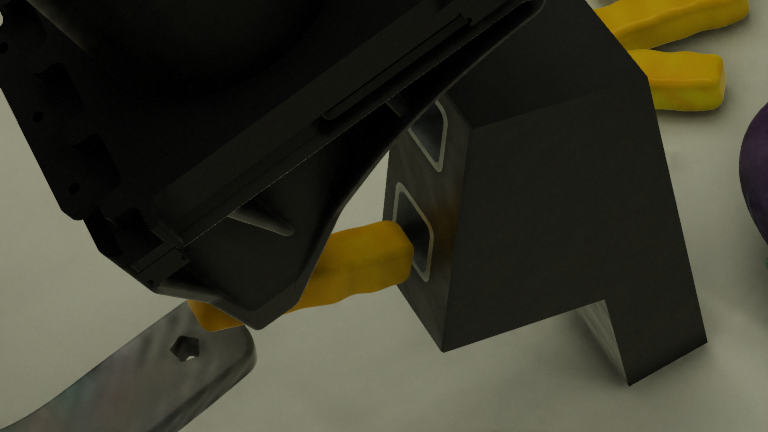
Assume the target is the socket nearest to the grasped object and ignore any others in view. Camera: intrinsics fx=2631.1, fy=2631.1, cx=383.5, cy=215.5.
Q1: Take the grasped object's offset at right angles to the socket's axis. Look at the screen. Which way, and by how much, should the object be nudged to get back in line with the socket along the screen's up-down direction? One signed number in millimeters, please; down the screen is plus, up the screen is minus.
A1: -3 mm

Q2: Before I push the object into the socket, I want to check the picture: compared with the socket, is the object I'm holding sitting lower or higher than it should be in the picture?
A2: lower

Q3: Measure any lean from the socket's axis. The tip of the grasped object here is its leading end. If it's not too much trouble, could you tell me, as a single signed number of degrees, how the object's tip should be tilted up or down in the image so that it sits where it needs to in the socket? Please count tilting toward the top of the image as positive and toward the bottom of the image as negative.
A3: +3°

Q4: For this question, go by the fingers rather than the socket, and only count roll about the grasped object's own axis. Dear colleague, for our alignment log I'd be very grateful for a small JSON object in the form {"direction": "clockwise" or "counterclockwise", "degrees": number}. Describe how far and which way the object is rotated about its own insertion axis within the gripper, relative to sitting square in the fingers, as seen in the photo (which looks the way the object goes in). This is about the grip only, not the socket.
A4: {"direction": "counterclockwise", "degrees": 6}

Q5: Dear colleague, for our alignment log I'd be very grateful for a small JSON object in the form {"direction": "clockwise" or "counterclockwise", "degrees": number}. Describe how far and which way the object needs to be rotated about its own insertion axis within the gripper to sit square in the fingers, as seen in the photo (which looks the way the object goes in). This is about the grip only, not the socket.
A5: {"direction": "clockwise", "degrees": 6}

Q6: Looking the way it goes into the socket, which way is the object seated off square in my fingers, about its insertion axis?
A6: Counterclockwise

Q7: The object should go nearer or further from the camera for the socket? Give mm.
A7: Nearer, 3 mm.

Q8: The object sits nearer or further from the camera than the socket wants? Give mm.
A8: Further, 3 mm.

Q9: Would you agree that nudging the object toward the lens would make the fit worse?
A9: No

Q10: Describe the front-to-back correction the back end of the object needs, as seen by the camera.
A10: Leaning away from the camera
